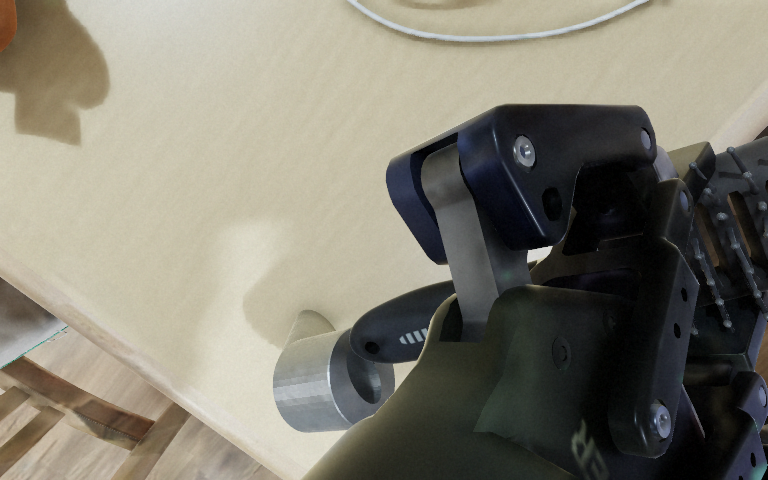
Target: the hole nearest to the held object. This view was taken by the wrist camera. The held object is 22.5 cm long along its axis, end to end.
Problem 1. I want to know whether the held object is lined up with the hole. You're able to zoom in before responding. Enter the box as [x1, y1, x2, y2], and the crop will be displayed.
[270, 240, 470, 440]
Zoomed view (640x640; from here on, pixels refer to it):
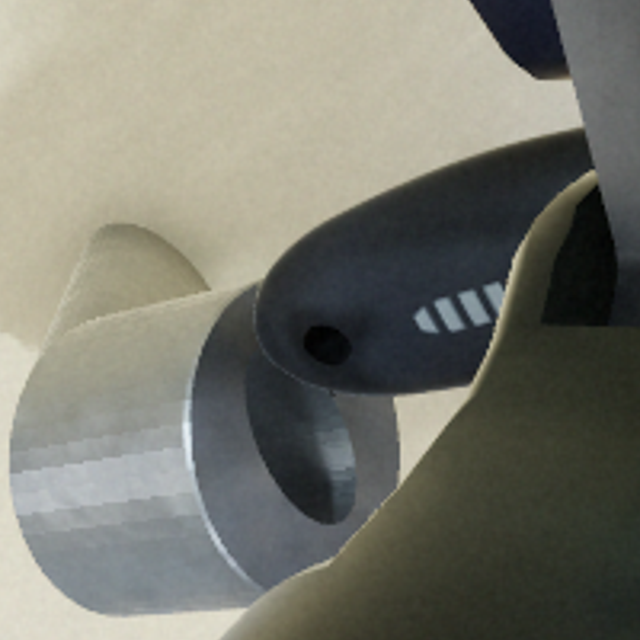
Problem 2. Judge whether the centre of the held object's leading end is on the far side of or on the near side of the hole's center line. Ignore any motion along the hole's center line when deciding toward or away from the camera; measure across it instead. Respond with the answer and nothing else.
Near side
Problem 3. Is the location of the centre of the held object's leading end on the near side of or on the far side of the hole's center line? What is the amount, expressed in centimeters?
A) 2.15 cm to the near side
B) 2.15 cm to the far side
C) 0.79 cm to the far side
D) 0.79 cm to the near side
D
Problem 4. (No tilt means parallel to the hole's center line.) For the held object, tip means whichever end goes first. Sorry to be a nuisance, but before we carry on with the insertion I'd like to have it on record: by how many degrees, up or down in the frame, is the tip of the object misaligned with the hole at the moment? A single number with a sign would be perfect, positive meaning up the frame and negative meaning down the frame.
-5°
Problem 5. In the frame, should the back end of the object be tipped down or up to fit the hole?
down
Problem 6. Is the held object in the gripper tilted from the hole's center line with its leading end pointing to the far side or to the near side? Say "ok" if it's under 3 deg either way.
Near side
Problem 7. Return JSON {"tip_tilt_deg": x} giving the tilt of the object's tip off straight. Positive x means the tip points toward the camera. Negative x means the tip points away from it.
{"tip_tilt_deg": 8}
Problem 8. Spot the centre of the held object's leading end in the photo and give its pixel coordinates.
[263, 340]
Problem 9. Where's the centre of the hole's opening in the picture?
[302, 434]
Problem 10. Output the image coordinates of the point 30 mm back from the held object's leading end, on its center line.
[444, 282]
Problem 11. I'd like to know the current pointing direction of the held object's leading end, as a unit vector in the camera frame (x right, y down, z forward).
[-0.82, 0.35, 0.45]
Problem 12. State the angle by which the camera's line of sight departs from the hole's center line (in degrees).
48 deg
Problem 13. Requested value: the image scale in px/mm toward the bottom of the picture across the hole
7.3
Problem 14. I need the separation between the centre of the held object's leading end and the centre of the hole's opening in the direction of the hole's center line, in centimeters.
0.26 cm
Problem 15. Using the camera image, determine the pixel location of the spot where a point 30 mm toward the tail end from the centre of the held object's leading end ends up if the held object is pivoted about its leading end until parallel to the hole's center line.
[432, 305]
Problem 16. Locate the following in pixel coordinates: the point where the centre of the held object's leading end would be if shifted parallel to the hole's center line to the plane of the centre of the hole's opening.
[249, 343]
